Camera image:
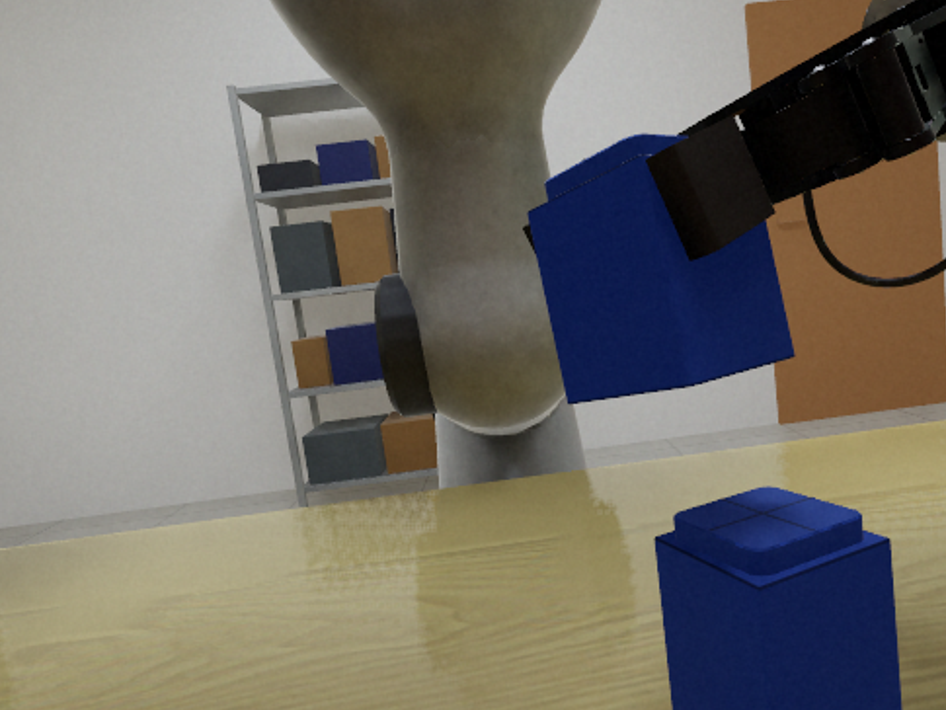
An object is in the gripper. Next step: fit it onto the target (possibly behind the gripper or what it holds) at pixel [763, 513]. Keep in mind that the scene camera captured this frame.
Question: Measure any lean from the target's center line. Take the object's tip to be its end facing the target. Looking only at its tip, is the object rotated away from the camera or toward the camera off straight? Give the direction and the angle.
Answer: Toward the camera, 5.6°
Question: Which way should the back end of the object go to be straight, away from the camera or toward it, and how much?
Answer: Toward the camera, 5.6 degrees.
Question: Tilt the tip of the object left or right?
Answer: Left
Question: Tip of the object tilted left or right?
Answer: Right
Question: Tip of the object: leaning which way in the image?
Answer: Right
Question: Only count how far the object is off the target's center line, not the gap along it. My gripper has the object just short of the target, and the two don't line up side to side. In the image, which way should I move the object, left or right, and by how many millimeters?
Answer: Right, 13 mm
